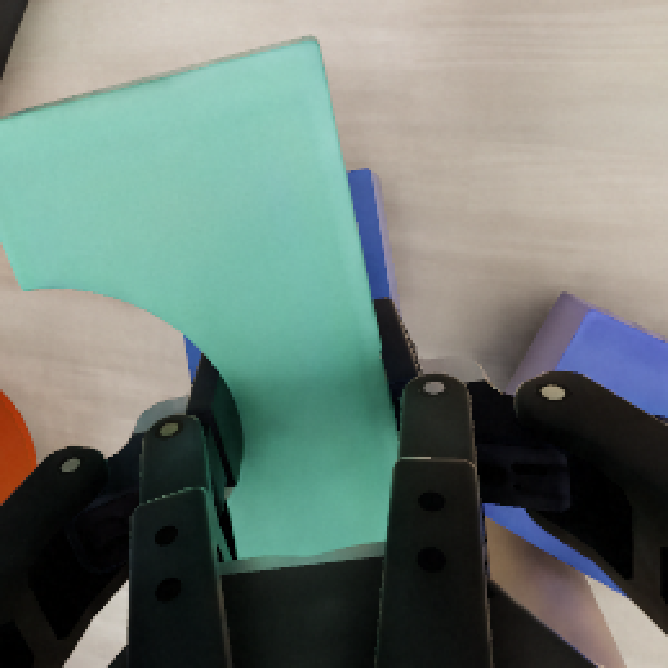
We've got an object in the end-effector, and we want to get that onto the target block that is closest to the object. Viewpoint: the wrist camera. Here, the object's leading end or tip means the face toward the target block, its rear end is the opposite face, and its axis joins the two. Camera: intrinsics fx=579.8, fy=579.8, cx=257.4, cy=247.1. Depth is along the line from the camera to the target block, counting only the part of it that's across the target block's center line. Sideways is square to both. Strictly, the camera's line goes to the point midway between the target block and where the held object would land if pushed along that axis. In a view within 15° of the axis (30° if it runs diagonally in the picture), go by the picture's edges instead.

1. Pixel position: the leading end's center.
[245, 332]
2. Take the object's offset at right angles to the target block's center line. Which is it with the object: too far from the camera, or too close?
Too far from the camera, 5 mm.
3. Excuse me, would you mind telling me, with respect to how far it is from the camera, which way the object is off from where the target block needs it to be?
Too far from the camera
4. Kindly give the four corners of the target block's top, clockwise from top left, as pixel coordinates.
[160, 204], [371, 165], [406, 392], [193, 408]
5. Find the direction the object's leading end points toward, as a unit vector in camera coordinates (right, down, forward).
[0.07, -0.36, 0.93]
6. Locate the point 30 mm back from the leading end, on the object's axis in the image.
[233, 393]
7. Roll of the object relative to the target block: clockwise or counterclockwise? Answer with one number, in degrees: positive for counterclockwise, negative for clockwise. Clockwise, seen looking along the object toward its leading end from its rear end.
1
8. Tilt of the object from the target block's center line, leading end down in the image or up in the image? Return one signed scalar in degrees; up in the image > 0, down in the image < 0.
21
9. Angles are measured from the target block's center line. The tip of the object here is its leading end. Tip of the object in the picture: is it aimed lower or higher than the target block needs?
higher
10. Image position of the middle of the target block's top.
[277, 293]
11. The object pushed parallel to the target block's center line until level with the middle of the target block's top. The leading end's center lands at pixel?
[274, 313]
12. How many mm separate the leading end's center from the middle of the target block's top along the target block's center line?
Can't tell exactly from this far: probably 30 to 51 mm. A closer look would help.
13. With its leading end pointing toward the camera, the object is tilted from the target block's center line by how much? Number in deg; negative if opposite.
0
